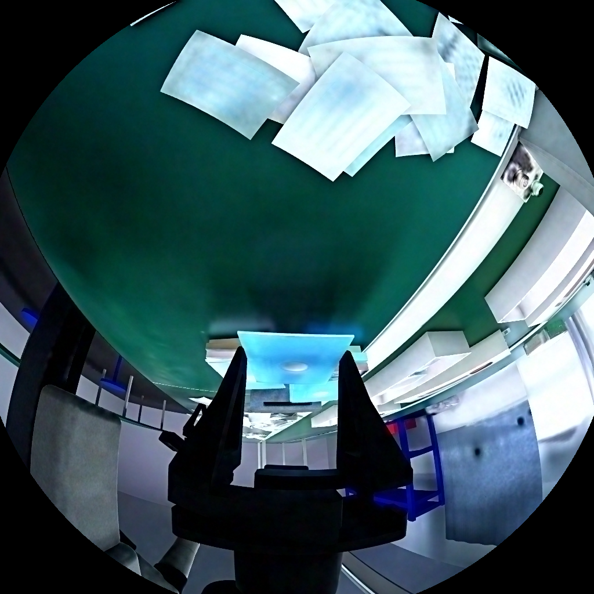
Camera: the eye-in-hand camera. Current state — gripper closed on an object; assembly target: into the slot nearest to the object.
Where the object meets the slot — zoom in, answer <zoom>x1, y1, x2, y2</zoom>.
<zoom>230, 310, 350, 430</zoom>
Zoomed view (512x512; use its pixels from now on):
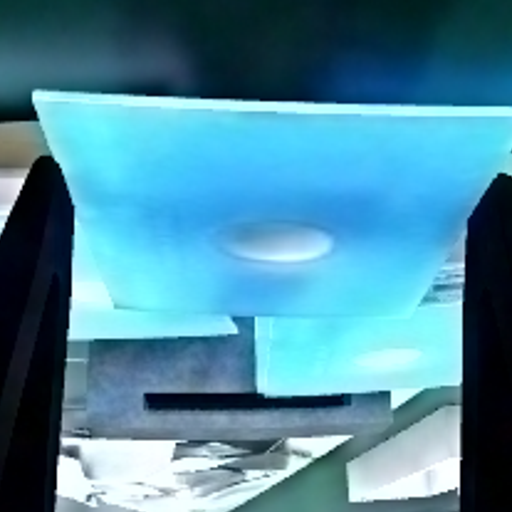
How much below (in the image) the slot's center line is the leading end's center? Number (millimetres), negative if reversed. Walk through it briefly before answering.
Leading end at (262, 314), slot at (248, 401)
Gap along the axis ≈ 102.0 mm
Pushed straight in, it lands at (241, 410)
Its miss has a component of 9.4 px down in the image
Scale that way ≈ 3.23 px/mm
Offset = 9.4 / 3.23 = 2.9 mm
=> 2.9
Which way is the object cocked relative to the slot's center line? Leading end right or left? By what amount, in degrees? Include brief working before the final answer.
Leading end at (262, 314)
50 mm back along its center line: (272, 222)
If it were straight, that would be at (283, 217)
The difference has a component of 11.8 px left
At about 6.84 px/mm, that's 11.8 / 6.84 = 1.7 mm
Its rear end leans asin(1.7 / 50) = 2° that way, so its leading end points right
=> Right, 2°
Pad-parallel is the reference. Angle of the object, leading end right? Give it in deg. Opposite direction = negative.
1
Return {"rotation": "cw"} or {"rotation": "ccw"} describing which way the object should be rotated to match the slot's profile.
{"rotation": "ccw"}
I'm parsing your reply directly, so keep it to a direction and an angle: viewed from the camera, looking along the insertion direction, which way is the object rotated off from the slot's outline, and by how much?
clockwise 4°
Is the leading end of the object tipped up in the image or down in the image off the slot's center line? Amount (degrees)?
Up, 1°
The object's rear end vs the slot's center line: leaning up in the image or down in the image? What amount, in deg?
Down, 1°
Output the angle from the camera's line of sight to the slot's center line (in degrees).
12°
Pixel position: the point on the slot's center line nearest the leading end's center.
(273, 300)
